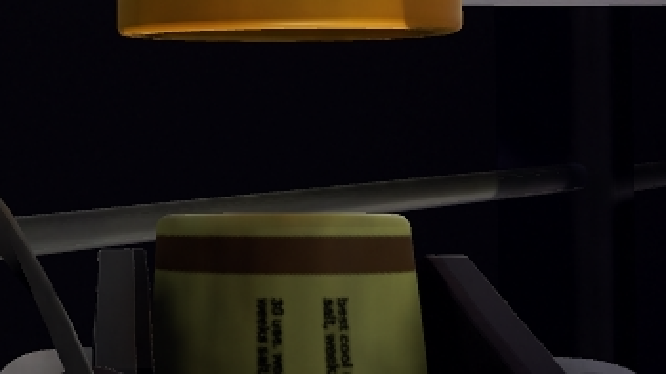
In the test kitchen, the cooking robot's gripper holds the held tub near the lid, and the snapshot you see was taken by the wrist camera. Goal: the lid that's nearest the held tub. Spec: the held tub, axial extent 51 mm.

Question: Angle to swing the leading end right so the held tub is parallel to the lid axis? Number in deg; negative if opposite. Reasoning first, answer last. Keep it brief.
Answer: Leading end at (280, 214)
20 mm back along its center line: (285, 350)
If it were straight, that would be at (281, 347)
The difference has a component of 4.3 px right
At about 6.81 px/mm, that's 4.3 / 6.81 = 0.6 mm
Its rear end leans asin(0.6 / 20) = 2° that way, so its leading end points left
Final answer: 2

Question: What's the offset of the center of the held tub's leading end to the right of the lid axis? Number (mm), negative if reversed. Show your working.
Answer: Leading end at (280, 214), lid at (285, 34)
Gap along the axis ≈ 27.2 mm
Pushed straight in, it lands at (279, 34)
Its miss has a component of 5.4 px left
Scale that way ≈ 6.69 px/mm
Offset = 5.4 / 6.69 = 0.8 mm
Final answer: -0.8

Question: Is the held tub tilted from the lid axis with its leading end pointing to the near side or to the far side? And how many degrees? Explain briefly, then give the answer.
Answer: If it were straight, the held tub would be seen about 97° from end-on
It's seen about 89° from end-on
Its rear end leans 97 - 89 = 8° to the near side, so its leading end points to the far side
Final answer: far side, 8 deg
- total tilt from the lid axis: 8 deg
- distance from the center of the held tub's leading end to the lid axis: 2.2 mm
